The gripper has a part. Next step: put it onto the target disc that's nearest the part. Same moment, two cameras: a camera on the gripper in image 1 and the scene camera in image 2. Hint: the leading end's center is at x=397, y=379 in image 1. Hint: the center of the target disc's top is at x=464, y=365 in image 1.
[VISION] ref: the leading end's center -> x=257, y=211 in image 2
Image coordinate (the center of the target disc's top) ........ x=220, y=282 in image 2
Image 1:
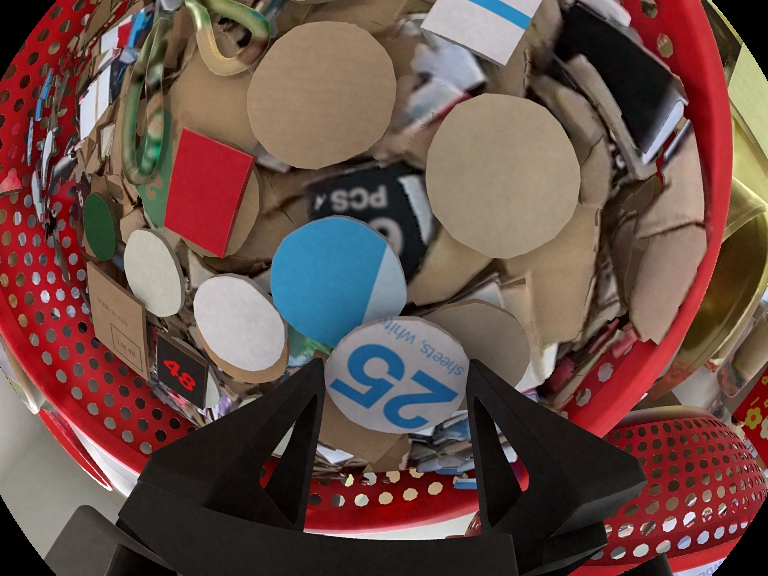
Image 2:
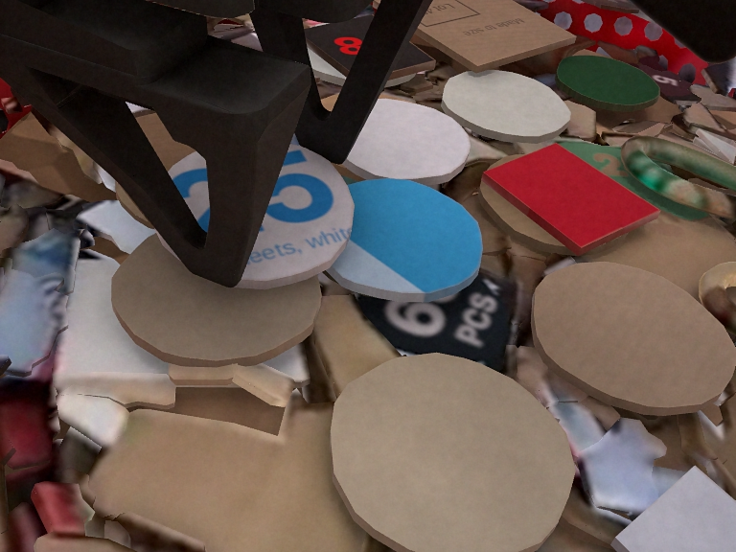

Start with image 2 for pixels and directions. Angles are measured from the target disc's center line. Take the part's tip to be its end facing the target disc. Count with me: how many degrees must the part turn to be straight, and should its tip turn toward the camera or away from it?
7.3 degrees, toward the camera.
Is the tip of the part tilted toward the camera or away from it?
away
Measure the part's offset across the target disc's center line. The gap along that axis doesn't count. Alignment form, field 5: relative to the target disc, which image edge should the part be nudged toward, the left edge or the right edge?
Left edge
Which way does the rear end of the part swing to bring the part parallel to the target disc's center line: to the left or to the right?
left
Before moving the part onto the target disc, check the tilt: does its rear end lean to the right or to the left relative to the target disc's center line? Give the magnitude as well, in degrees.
right, 1.6°
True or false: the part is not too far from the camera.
False
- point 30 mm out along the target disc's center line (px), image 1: x=472, y=420
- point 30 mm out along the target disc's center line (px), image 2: x=217, y=192
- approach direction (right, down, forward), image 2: [-0.11, 0.73, 0.67]
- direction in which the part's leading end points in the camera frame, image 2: [-0.15, 0.64, 0.75]
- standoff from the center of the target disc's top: 4.1 mm
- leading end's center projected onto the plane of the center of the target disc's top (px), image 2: x=257, y=222
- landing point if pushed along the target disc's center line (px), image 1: x=398, y=372
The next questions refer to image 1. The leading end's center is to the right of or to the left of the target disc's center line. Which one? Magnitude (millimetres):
left, 27.7 mm
